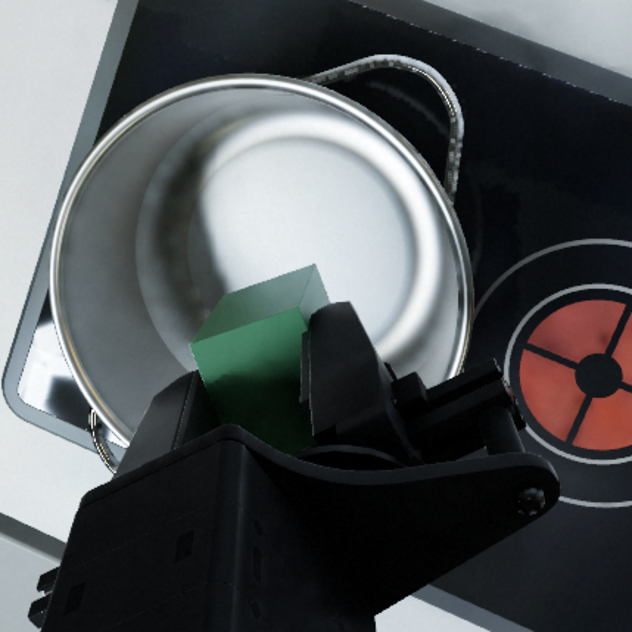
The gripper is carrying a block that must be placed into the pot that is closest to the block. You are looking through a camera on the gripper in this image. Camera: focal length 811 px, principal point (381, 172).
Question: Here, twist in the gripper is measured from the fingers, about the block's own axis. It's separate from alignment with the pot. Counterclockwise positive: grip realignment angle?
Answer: +7.6°
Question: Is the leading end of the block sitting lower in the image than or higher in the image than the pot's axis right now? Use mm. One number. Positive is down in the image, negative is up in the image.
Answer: 10.9
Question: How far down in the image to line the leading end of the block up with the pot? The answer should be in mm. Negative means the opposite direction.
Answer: -10.9
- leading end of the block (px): (295, 345)
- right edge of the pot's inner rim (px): (461, 304)
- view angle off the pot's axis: 23.6°
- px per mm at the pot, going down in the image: 3.5
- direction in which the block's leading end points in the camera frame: [0.02, -0.15, 0.99]
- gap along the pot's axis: 7.8 mm
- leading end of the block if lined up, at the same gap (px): (242, 303)
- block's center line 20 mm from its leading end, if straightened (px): (274, 373)
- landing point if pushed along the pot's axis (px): (302, 336)
